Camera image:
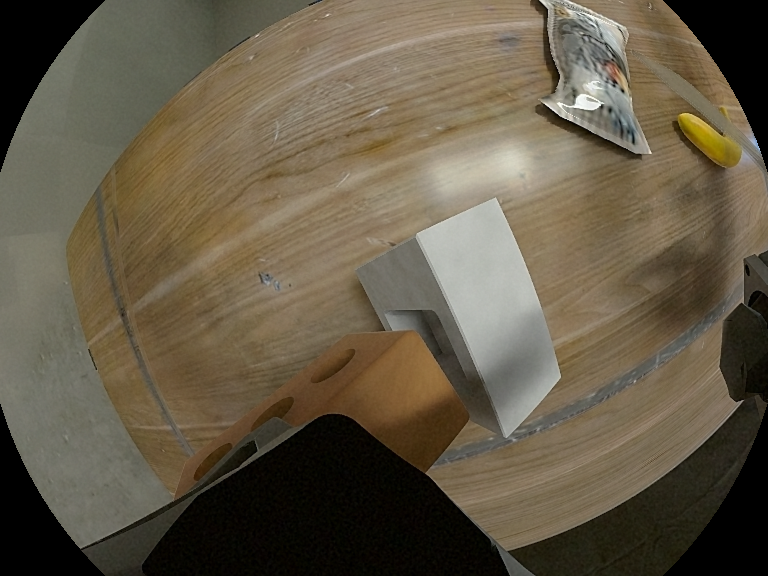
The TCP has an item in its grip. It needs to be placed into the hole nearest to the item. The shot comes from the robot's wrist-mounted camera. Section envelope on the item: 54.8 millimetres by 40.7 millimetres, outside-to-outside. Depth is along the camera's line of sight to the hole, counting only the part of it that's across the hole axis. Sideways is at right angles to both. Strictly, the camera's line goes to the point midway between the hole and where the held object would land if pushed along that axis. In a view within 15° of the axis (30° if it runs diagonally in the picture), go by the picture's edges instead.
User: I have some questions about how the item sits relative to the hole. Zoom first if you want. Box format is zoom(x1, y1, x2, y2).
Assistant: zoom(320, 240, 570, 490)
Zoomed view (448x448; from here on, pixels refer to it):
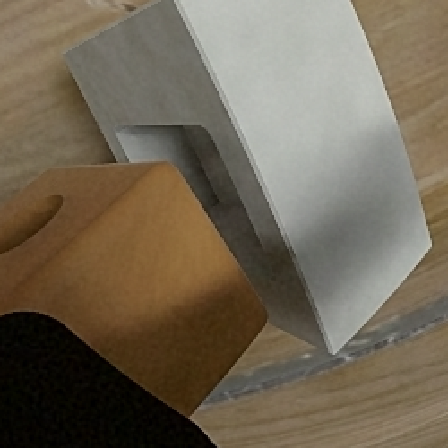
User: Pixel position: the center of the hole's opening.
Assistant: (184, 195)
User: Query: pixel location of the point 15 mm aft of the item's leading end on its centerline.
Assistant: (104, 276)
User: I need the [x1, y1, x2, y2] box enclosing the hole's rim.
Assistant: [111, 124, 278, 283]
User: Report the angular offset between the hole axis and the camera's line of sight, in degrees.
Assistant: 69.7
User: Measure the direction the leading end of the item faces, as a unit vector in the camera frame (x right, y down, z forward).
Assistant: [0.68, -0.53, 0.50]
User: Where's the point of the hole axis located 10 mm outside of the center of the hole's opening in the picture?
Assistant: (153, 215)
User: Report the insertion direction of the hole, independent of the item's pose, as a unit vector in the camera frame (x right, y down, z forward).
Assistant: [0.82, -0.45, 0.34]
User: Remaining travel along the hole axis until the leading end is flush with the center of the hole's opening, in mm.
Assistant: 16.8 mm
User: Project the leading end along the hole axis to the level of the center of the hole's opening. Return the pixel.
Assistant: (207, 191)
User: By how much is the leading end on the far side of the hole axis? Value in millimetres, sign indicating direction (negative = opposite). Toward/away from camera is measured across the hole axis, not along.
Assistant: -14.4
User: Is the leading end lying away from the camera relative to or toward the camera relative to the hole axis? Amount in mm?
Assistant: 14.4 mm toward
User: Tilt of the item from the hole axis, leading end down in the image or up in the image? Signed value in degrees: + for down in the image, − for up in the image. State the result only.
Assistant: -10.3
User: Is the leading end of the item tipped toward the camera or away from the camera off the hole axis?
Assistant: away
